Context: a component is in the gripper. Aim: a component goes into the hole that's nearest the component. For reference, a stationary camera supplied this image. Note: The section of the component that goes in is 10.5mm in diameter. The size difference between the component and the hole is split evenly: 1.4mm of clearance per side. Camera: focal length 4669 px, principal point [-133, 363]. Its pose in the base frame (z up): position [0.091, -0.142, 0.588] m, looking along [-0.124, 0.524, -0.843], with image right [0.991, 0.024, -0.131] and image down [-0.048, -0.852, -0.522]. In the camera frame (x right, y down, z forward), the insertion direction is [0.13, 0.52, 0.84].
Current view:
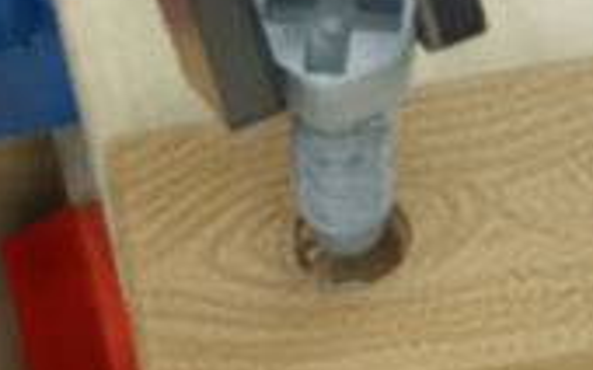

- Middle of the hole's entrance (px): [349, 236]
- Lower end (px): [347, 225]
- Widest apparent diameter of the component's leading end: 73 px
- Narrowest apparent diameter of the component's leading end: 65 px
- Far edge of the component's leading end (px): [344, 193]
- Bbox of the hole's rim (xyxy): [292, 189, 407, 283]
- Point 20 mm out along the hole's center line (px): [342, 138]
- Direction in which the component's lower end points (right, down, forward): [0.12, 0.41, 0.90]
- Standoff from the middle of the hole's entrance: 2.2 mm
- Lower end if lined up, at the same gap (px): [349, 225]
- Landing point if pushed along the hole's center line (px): [348, 235]
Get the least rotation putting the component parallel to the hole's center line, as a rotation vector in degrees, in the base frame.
[-7, -1, 0]
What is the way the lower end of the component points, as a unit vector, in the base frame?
[-0.01, 0.13, -0.99]
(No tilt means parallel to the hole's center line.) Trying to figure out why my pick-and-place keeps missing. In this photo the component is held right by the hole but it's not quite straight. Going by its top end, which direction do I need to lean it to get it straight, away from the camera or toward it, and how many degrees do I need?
Away from the camera, 7°
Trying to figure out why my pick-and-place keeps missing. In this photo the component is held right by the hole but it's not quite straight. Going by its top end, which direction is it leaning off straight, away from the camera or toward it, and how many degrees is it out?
Toward the camera, 7°
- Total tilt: 7°
